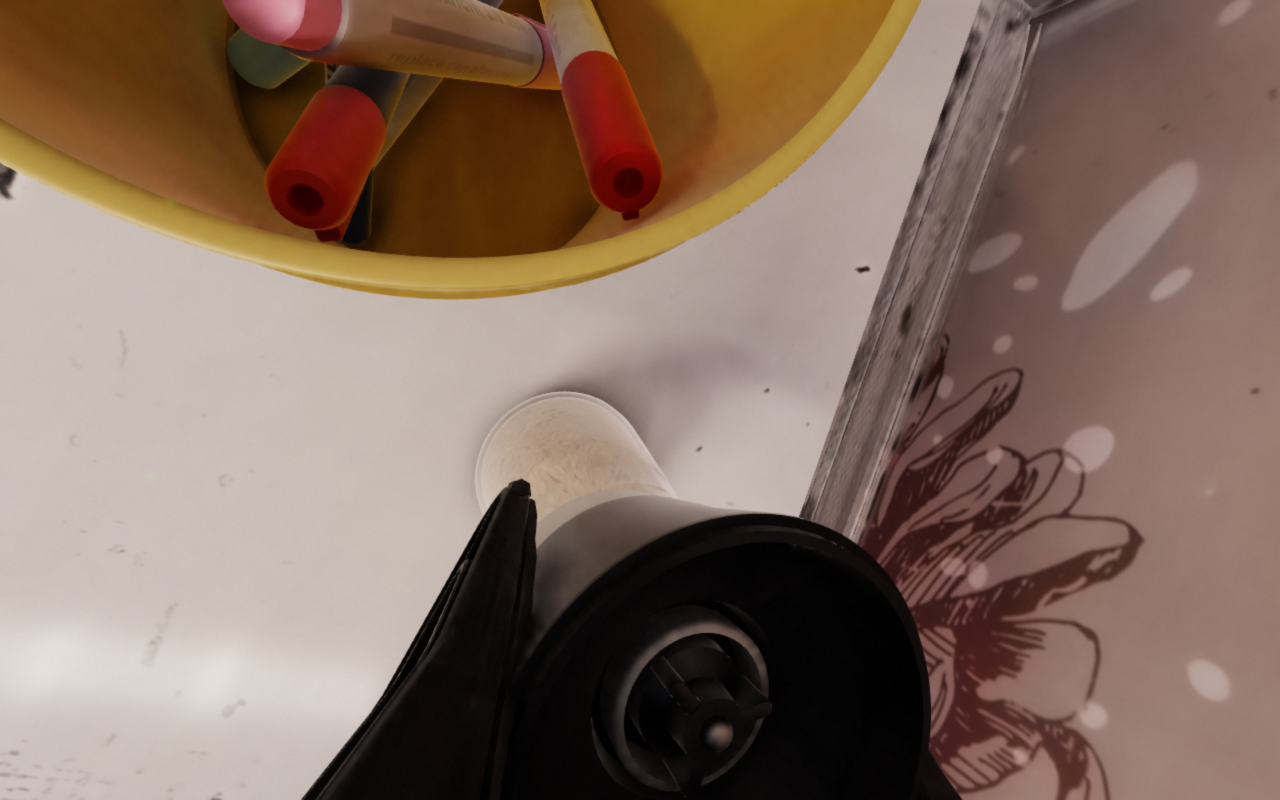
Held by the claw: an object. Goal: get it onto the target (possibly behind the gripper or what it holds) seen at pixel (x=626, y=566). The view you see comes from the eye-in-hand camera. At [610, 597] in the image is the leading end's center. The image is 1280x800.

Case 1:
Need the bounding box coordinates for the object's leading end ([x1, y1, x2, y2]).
[498, 489, 708, 706]

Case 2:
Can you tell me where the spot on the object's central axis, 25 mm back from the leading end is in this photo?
[653, 652]

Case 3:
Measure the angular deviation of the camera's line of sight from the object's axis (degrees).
28

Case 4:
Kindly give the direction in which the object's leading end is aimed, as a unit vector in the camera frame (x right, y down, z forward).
[-0.34, -0.06, 0.94]

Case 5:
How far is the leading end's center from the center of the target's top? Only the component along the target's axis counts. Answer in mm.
9.9 mm

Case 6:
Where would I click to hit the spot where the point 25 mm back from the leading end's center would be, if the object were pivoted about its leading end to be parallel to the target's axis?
[647, 664]

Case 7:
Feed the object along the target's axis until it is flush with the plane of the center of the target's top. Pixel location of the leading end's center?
[598, 577]

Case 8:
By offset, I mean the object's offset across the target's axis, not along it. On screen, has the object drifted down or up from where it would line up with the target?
Down

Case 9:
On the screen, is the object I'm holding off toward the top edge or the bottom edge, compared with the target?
bottom

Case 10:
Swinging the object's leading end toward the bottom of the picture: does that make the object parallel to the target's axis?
No

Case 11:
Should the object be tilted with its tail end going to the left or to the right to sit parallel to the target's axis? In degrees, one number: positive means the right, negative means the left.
-2

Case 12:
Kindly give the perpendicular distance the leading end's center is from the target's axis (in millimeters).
6.8
